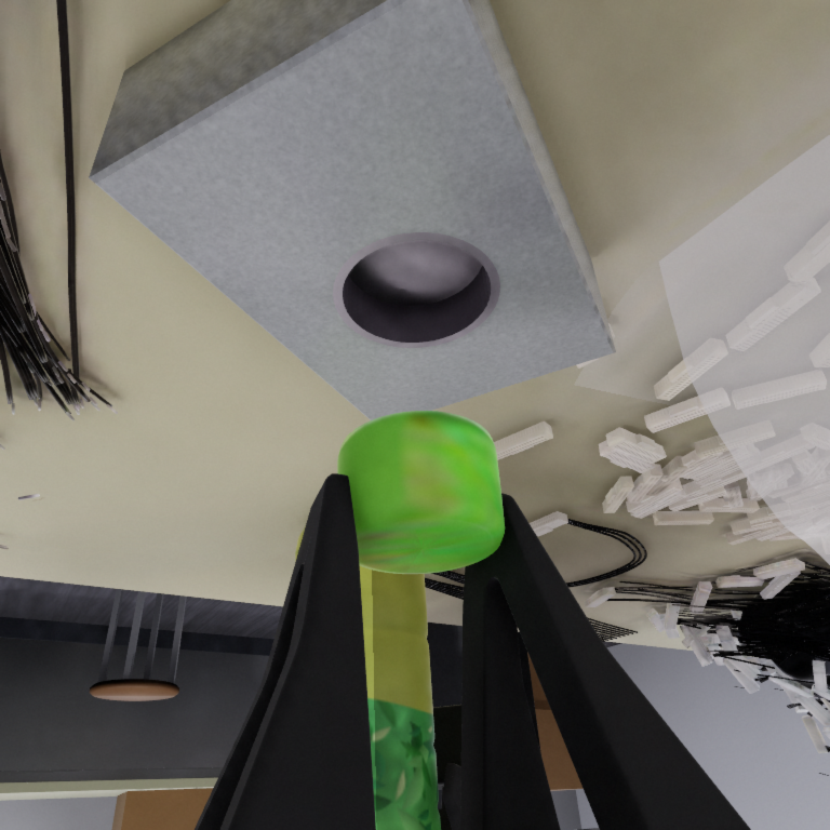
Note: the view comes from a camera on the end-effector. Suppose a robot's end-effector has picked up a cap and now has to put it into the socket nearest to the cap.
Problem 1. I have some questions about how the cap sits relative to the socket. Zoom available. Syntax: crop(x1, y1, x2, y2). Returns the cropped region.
crop(140, 130, 640, 630)
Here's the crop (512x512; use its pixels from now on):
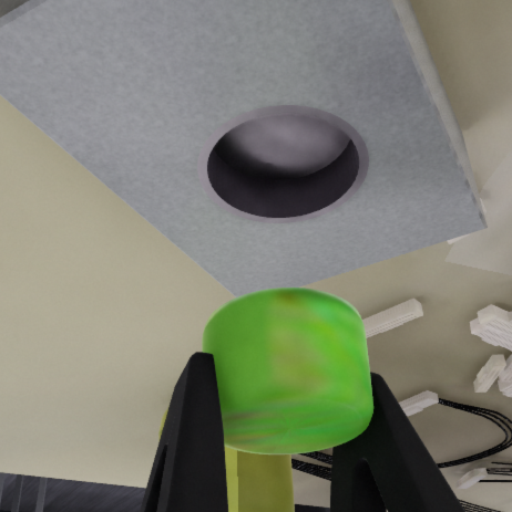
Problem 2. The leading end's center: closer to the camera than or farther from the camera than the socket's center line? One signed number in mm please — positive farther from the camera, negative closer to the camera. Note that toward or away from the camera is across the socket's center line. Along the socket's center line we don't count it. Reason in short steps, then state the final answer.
Leading end at (283, 331), socket at (283, 170)
Gap along the axis ≈ 34.6 mm
Pushed straight in, it lands at (275, 189)
Its miss has a component of 18.5 px farther from the camera
Scale that way ≈ 3.17 px/mm
Offset = 18.5 / 3.17 = 5.8 mm
Answer: 5.8
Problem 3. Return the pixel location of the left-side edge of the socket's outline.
(207, 175)
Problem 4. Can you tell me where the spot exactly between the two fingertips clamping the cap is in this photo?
(279, 375)
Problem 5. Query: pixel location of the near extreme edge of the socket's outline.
(280, 113)
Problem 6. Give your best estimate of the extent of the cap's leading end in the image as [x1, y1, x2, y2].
[203, 286, 363, 368]
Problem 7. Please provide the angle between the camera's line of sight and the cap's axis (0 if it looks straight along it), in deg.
60°
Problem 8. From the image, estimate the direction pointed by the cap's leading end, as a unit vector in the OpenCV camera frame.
[-0.05, -0.83, 0.55]
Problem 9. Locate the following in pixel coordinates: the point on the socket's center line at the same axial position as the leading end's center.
(293, 315)
